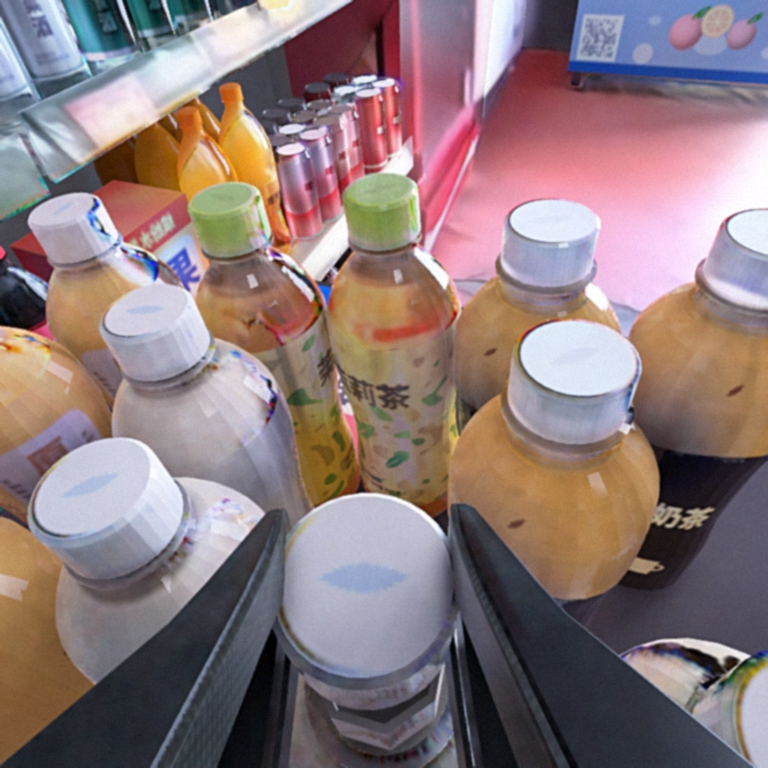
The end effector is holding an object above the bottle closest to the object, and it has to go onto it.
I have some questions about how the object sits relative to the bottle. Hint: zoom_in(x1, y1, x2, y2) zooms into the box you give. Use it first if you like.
zoom_in(260, 468, 560, 768)
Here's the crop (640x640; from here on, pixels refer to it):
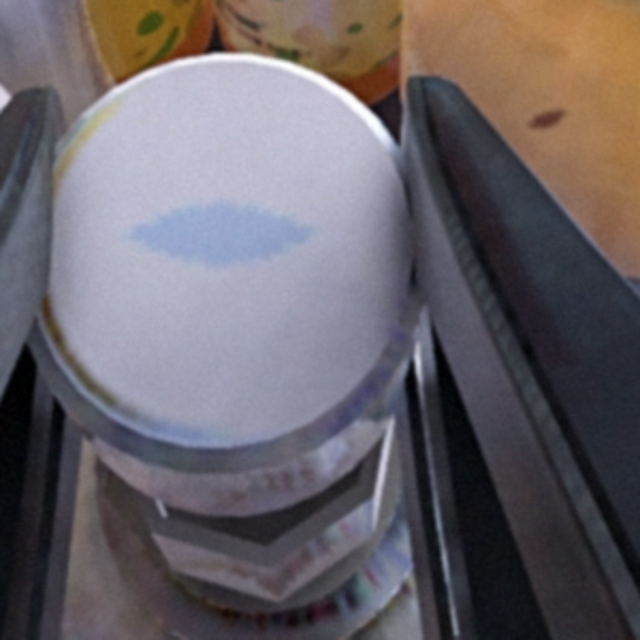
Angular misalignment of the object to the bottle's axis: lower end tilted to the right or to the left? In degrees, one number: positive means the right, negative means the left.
0
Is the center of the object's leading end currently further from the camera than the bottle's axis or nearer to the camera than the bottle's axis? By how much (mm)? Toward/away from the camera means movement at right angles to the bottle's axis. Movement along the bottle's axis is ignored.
further, 5 mm
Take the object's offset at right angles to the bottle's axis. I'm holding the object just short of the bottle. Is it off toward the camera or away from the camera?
It's off away from the camera.
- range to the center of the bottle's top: 11.1 cm
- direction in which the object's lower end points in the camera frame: [0.04, 0.63, 0.78]
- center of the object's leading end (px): (235, 308)
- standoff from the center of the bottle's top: 6 mm
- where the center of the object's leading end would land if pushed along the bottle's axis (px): (240, 333)
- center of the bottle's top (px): (251, 393)
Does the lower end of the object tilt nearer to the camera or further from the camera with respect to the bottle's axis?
further
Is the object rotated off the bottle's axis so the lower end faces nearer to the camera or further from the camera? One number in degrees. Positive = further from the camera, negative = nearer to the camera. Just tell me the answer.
+5
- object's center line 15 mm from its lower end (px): (223, 249)
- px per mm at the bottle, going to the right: 11.7
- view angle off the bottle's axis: 17°
